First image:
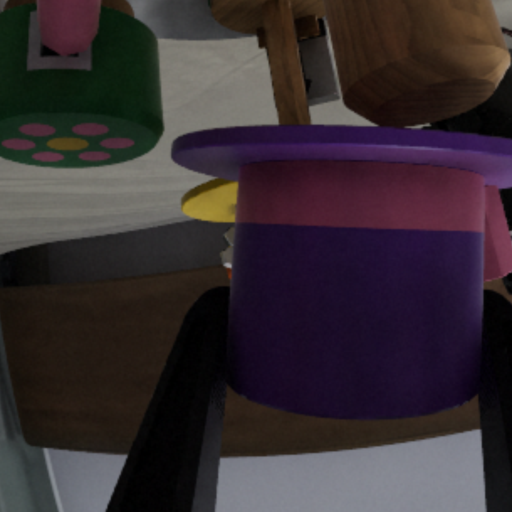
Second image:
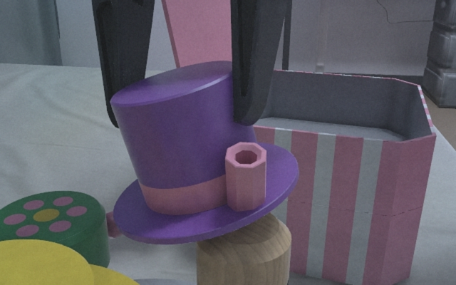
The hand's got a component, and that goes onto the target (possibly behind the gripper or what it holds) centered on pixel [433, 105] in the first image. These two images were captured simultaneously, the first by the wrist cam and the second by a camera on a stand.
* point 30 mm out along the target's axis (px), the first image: [467, 239]
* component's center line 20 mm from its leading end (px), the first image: [358, 261]
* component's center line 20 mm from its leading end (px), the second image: [192, 143]
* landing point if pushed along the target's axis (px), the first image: [352, 116]
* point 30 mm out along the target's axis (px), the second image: [245, 153]
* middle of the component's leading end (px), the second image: [206, 188]
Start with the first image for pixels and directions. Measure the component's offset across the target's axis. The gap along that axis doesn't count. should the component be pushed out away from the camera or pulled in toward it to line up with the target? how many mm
pushed out away from the camera, 6 mm
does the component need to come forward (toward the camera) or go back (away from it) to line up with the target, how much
back, 6 mm
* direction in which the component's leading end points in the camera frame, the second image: [0.25, 0.90, 0.35]
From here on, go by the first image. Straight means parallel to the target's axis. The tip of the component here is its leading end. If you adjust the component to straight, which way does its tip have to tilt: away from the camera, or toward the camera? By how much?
Away from the camera, 4 degrees
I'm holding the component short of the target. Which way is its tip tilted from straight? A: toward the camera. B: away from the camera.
A
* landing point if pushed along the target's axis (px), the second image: [206, 210]
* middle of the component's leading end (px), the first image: [362, 163]
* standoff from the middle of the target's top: 10 mm
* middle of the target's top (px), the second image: [243, 223]
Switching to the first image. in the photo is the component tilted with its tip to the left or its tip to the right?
right
